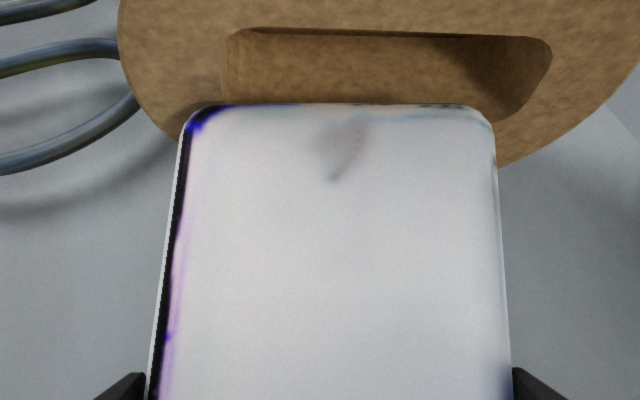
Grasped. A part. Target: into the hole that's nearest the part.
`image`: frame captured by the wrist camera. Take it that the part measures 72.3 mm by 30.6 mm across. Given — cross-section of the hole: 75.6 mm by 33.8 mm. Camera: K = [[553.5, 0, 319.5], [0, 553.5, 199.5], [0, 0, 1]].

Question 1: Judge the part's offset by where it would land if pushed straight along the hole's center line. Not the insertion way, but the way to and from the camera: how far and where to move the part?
8.0 mm closer to the camera

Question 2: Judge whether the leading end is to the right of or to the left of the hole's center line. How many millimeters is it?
left, 11.7 mm

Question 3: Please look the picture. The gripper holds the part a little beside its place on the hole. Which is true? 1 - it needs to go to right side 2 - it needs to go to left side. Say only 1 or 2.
1

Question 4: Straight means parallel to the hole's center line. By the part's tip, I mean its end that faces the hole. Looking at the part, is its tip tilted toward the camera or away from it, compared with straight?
toward

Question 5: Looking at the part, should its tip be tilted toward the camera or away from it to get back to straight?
away

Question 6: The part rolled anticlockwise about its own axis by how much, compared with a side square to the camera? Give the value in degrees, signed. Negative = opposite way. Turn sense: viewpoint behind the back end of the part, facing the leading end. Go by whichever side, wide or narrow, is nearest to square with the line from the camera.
+4

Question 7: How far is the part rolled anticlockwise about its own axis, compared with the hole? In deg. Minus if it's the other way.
+9

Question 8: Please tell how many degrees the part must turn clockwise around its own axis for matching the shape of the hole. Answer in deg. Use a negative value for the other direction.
+9

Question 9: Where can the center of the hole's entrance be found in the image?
(382, 82)

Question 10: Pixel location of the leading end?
(336, 119)

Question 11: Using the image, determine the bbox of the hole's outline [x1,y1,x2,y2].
[217, 26, 553, 125]

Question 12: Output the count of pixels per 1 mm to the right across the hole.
4.3

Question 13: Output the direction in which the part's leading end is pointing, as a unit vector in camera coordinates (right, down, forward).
[0.04, -0.94, 0.34]

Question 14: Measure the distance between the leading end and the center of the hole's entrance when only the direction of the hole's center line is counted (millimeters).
3.6 mm

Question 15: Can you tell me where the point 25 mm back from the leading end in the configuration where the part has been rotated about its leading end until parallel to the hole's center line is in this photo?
(342, 210)

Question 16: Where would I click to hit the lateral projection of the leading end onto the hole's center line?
(384, 94)

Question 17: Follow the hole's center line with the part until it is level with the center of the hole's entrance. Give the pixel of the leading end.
(336, 107)

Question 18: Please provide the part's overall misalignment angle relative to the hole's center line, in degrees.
8 degrees
